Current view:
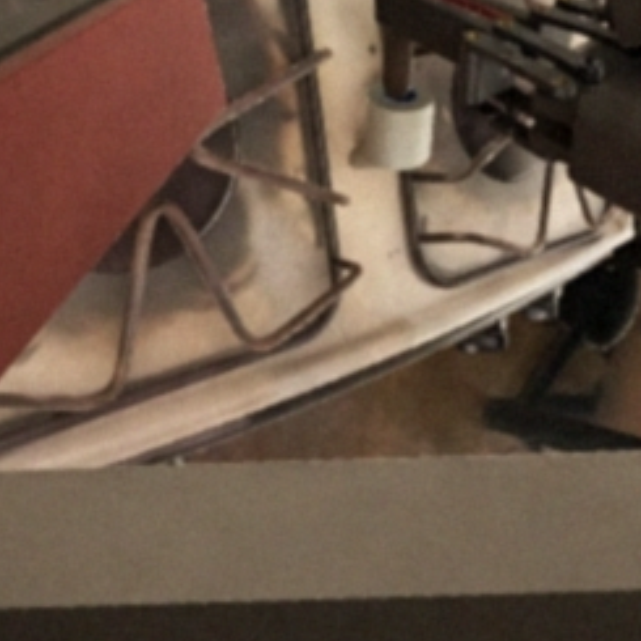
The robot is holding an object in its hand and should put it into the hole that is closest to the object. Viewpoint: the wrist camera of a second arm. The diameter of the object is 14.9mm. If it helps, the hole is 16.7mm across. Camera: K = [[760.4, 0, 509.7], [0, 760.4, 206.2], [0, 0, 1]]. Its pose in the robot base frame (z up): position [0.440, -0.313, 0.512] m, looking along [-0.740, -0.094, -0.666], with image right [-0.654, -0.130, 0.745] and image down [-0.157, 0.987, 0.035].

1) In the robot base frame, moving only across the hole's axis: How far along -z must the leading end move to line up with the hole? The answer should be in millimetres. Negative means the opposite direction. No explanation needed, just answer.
-1.6
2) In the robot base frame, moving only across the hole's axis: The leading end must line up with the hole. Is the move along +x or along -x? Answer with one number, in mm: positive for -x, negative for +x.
+2.1
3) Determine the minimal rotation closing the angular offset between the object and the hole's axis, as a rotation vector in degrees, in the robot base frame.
[1, 0, 0]
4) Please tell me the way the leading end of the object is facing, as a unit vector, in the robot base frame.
[-0.48, 0.73, -0.49]
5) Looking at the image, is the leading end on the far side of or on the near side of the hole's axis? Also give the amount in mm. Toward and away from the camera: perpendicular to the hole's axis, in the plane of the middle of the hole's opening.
Can't tell exactly from this view: somewhere between 4.0 mm to the near side and 8.0 mm to the far side. I'd look again from closer, or from another side.
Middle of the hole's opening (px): [400, 94]
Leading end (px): [395, 94]
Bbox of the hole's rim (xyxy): [384, 86, 416, 103]
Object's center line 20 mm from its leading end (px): [397, 60]
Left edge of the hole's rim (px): [384, 93]
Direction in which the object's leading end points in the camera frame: [-0.15, 0.78, 0.61]
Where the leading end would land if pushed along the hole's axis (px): [395, 94]
